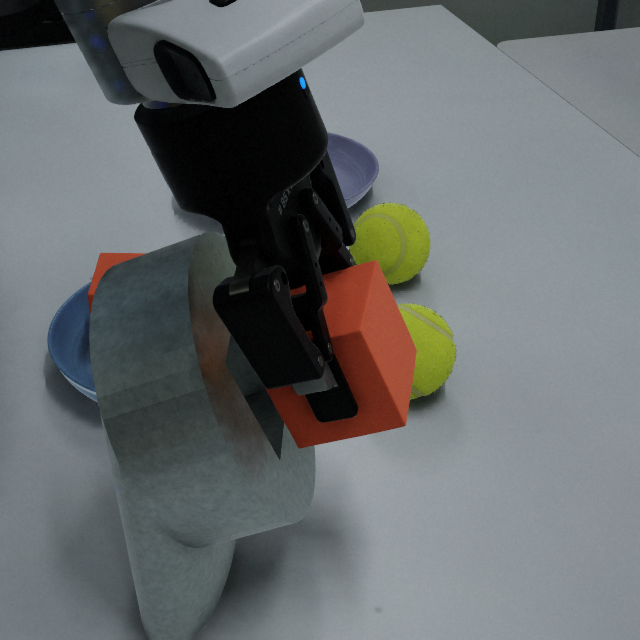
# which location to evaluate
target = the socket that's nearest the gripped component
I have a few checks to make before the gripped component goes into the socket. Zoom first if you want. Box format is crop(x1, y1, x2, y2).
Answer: crop(140, 240, 460, 560)
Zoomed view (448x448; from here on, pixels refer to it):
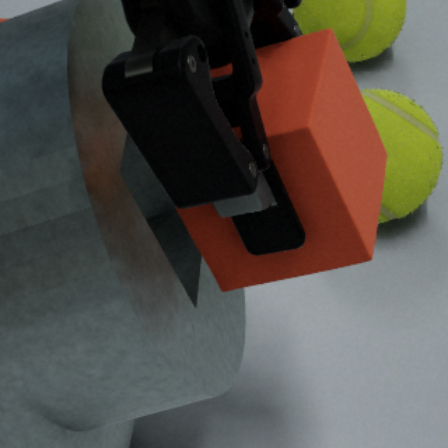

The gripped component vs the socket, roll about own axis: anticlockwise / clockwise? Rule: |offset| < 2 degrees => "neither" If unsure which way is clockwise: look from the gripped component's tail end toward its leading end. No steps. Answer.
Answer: neither

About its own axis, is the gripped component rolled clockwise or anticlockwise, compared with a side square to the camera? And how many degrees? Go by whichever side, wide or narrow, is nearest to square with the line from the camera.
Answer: anticlockwise, 34 degrees

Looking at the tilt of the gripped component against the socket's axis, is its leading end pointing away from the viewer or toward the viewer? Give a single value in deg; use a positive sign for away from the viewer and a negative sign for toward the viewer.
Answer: 7

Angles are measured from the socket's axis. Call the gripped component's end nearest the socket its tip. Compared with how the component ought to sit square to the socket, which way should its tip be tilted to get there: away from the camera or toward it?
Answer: Toward it

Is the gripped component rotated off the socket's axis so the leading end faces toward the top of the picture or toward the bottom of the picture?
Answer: up

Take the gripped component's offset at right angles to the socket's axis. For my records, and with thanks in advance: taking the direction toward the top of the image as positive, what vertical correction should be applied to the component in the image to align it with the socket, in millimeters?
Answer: +1 mm

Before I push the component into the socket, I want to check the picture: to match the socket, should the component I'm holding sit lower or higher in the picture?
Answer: higher

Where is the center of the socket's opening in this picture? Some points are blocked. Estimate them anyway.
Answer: (167, 187)

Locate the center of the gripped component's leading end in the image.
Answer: (204, 178)

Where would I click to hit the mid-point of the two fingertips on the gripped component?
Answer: (294, 199)

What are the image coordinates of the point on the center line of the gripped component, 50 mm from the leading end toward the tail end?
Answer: (328, 148)

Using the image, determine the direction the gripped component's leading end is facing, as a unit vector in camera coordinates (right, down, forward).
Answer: [-0.91, 0.23, 0.36]

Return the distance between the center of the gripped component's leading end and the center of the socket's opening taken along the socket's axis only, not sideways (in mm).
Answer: 15 mm

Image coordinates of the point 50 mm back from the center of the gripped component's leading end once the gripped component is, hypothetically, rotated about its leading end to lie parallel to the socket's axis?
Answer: (330, 138)

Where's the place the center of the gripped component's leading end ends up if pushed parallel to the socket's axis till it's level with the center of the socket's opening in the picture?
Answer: (167, 189)
